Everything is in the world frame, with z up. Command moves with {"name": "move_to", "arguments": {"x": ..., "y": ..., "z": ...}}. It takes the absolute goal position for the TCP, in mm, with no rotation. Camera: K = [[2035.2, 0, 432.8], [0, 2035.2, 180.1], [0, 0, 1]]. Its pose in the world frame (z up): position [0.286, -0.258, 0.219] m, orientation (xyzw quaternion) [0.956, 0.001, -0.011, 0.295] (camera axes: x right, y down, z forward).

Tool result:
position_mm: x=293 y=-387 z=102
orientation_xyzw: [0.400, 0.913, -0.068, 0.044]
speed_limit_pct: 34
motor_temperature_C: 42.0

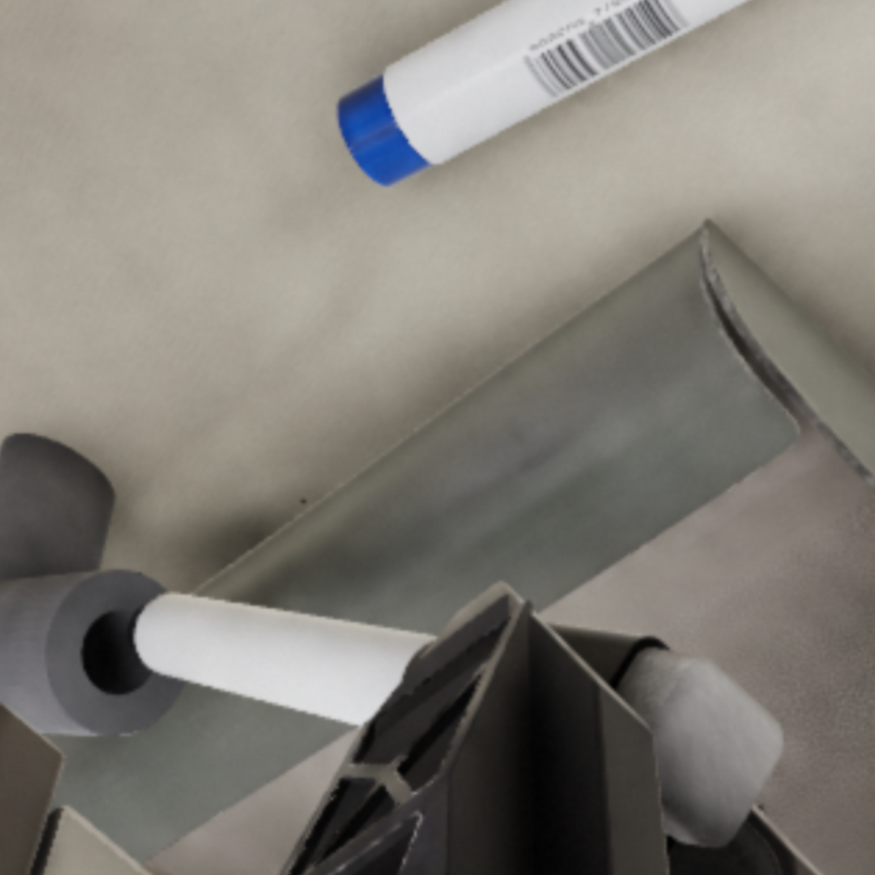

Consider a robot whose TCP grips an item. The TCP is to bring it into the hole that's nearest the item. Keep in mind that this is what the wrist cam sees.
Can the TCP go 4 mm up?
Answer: {"name": "move_to", "arguments": {"x": 293, "y": -387, "z": 106}}

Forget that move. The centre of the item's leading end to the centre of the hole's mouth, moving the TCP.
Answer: {"name": "move_to", "arguments": {"x": 289, "y": -389, "z": 104}}
